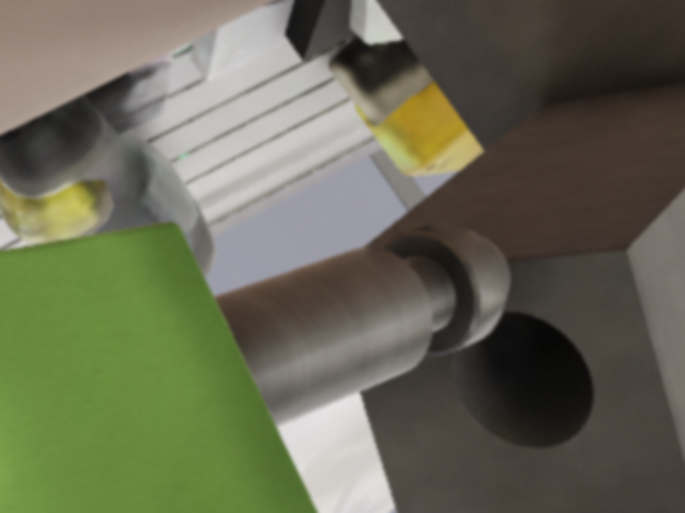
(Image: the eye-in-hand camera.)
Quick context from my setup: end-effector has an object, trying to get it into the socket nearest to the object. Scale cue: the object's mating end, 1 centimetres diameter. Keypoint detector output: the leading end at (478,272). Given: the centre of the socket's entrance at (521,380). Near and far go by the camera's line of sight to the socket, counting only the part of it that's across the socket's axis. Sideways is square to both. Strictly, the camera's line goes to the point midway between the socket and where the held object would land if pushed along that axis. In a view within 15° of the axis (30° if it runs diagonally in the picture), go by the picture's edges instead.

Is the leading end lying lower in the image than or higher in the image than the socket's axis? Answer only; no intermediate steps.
higher

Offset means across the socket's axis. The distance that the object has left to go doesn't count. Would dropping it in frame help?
Yes

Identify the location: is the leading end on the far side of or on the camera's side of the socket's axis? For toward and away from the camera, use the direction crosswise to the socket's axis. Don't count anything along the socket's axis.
camera's side

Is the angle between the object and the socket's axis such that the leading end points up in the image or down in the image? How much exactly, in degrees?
down, 12°

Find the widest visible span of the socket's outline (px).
154 px

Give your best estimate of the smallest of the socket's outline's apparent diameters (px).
122 px

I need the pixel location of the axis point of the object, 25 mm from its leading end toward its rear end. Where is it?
(285,346)

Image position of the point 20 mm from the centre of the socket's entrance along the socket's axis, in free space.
(418,490)

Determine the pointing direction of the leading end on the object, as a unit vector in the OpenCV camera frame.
[0.70, -0.17, 0.70]

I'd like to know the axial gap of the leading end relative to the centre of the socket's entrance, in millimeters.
4.8 mm

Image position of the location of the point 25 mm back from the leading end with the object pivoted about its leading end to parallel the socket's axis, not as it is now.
(333,405)

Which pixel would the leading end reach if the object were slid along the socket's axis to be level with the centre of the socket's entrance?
(501,251)
